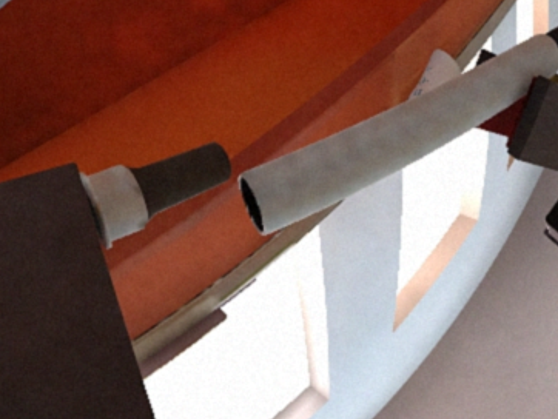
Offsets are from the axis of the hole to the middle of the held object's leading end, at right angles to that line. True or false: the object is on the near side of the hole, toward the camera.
True
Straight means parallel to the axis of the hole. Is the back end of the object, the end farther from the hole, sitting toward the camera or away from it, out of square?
Toward the camera
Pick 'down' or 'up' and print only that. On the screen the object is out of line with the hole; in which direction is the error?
up
